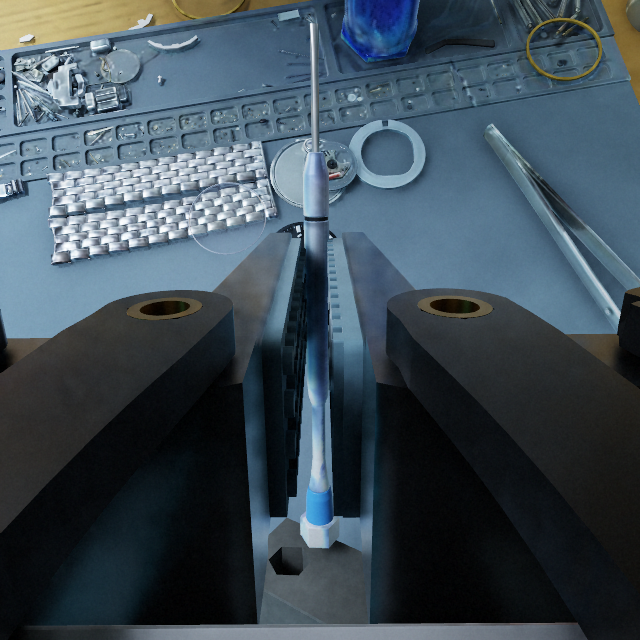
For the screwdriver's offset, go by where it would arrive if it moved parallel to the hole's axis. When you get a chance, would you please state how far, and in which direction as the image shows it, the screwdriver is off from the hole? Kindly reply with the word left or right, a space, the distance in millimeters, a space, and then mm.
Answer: right 8 mm

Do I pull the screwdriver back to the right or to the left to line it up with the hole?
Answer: left

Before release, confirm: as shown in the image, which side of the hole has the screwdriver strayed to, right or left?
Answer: Right

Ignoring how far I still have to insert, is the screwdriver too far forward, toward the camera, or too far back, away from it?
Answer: It's too far back.

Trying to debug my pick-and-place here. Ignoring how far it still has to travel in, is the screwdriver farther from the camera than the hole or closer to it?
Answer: Farther

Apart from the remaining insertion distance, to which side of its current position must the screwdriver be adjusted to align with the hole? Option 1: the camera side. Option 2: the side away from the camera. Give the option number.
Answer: 1
